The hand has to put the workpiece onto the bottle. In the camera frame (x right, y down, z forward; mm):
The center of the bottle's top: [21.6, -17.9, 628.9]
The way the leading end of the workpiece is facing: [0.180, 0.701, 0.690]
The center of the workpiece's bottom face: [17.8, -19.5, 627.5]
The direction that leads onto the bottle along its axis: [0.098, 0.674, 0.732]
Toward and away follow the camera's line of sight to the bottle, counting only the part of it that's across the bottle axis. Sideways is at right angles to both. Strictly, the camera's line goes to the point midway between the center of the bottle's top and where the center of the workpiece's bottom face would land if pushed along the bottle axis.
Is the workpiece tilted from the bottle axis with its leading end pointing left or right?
Right

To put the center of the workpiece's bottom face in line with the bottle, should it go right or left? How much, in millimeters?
Right, 3.6 mm

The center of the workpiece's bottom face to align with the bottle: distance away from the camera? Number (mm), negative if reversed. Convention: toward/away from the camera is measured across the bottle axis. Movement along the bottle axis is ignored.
-0.5

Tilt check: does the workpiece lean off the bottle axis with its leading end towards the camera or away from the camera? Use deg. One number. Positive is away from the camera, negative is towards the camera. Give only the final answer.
-3
